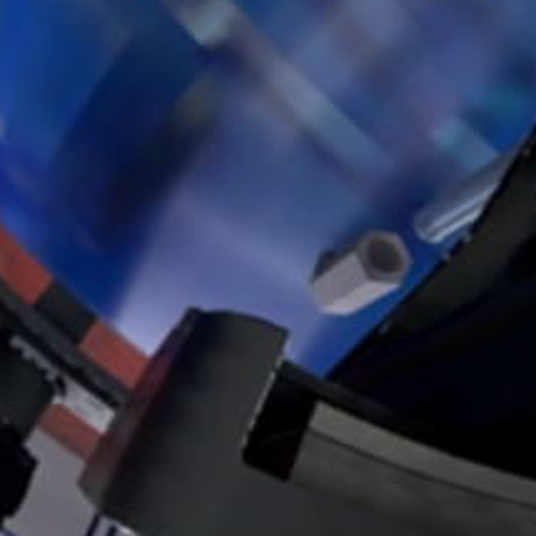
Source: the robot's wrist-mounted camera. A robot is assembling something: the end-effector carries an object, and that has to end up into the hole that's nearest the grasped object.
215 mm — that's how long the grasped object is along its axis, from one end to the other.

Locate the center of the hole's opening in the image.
[384, 256]

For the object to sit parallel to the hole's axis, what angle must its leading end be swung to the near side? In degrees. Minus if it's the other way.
2

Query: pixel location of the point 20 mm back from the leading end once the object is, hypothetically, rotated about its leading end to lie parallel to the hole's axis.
[462, 202]

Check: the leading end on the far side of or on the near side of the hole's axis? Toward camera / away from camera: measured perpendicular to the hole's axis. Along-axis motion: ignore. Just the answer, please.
Far side

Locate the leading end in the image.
[426, 228]

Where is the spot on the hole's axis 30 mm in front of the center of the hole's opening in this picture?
[430, 224]

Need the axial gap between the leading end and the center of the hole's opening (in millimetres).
21 mm

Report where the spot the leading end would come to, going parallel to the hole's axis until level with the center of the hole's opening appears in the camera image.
[394, 250]
